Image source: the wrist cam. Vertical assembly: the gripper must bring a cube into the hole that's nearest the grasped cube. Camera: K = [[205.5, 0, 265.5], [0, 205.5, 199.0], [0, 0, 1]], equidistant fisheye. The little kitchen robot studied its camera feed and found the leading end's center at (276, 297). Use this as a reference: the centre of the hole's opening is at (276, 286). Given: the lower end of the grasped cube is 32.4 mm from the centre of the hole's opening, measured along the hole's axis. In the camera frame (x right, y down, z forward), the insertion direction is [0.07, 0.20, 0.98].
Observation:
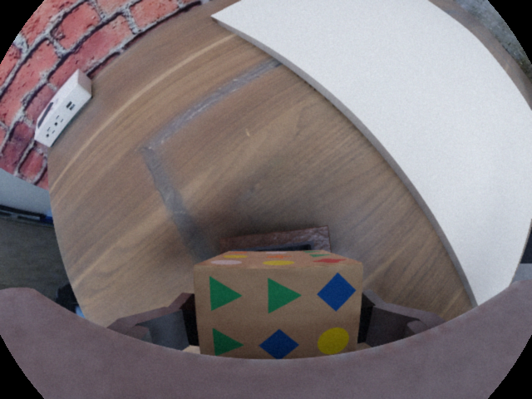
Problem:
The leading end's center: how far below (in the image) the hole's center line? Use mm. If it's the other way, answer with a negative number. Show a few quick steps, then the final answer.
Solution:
Leading end at (276, 297), hole at (276, 286)
Gap along the axis ≈ 32.4 mm
Pushed straight in, it lands at (277, 285)
Its miss has a component of 1.3 px toward the top of the picture
Scale that way ≈ 1.31 px/mm
Offset = 1.3 / 1.31 = 1.0 mm
So: -1.0

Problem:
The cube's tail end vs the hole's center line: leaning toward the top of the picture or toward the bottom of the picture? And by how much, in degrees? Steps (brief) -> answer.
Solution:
Leading end at (276, 297)
50 mm back along its center line: (278, 339)
If it were straight, that would be at (272, 335)
The difference has a component of 4.5 px toward the bottom of the picture
At about 2.45 px/mm, that's 4.5 / 2.45 = 1.8 mm
Its tail end leans asin(1.8 / 50) = 2° that way, so its leading end points toward the top of the picture
So: down, 2 degrees

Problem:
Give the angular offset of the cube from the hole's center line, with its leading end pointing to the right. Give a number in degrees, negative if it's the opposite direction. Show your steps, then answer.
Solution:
Leading end at (276, 297)
50 mm back along its center line: (278, 339)
If it were straight, that would be at (272, 335)
The difference has a component of 6.2 px to the right
At about 2.97 px/mm, that's 6.2 / 2.97 = 2.1 mm
Its tail end leans asin(2.1 / 50) = 2° that way, so its leading end points to the left
So: -2

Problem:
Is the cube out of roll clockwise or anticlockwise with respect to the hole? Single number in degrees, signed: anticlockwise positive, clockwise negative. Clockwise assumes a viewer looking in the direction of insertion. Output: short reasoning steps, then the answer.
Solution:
Across its leading end, its midline runs from (229, 296) to (322, 294)
Matched to the hole, that would run from (229, 300) to (322, 290)
So it's rolled about 6° clockwise
So: -6
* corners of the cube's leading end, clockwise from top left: (228, 250), (323, 249), (320, 334), (231, 336)
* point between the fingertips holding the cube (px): (277, 310)
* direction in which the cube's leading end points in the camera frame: [0.03, 0.16, 0.99]
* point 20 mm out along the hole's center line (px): (275, 293)
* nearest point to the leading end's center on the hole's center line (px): (275, 298)
